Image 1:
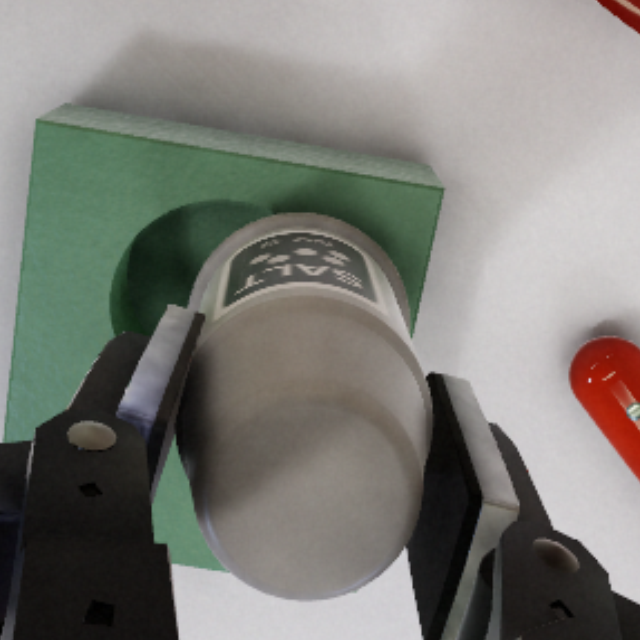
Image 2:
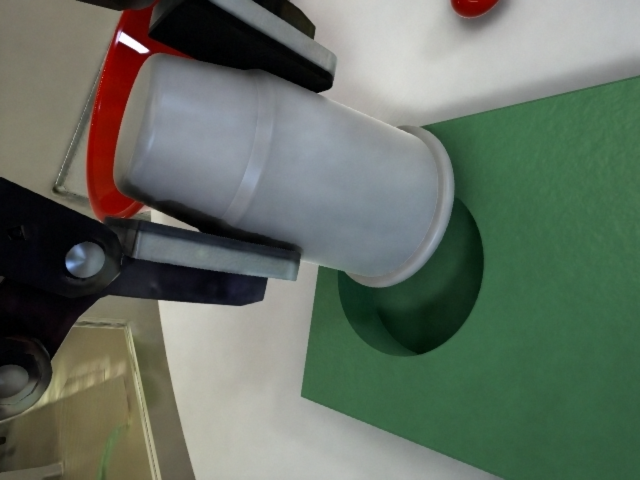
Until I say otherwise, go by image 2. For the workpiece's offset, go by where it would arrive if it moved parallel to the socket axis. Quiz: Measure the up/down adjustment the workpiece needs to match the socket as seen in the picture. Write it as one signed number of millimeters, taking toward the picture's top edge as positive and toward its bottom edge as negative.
-15 mm

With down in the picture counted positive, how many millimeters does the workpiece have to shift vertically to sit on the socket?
15 mm

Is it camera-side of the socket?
No.

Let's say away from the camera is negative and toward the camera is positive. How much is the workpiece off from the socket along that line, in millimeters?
-7 mm

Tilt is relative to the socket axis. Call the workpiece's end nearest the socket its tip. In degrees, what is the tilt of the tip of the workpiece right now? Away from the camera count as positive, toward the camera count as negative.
-7°

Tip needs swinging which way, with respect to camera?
Away from the camera.
